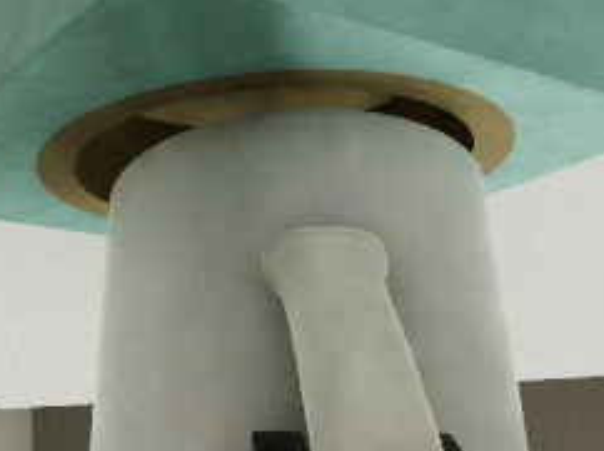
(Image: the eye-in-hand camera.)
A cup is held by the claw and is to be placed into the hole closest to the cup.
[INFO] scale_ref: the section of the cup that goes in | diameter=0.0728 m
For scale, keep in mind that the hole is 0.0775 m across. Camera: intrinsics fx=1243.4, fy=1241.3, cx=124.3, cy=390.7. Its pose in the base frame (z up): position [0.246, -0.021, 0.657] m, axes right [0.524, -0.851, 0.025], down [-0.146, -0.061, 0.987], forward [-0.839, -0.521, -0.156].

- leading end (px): (293, 198)
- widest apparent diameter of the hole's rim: 401 px
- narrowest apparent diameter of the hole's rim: 132 px
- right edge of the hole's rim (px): (472, 151)
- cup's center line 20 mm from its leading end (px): (296, 296)
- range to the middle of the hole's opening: 25.0 cm
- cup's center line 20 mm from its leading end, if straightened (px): (297, 301)
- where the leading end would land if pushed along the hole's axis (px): (290, 154)
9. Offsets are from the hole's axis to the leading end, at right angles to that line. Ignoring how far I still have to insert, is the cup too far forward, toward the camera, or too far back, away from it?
It's too far forward.
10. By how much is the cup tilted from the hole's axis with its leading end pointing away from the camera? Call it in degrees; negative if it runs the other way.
+8
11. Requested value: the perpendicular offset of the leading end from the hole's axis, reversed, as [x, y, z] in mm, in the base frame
[-7.0, -0.5, 0.0]
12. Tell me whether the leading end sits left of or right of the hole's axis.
right
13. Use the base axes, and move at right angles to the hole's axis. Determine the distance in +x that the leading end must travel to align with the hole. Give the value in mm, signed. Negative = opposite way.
-7.0
